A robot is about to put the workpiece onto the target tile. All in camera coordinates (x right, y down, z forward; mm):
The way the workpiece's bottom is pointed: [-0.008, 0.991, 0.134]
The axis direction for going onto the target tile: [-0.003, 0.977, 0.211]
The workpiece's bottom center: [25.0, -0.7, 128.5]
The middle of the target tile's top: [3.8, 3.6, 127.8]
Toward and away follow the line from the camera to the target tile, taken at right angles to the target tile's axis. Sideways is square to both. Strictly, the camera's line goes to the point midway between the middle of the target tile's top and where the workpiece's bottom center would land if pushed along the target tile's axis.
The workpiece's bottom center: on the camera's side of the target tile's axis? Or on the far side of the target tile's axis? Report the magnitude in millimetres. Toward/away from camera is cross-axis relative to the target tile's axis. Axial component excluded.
Far side, 4.1 mm

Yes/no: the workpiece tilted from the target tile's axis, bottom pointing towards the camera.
Yes

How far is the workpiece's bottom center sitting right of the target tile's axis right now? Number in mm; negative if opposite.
20.8
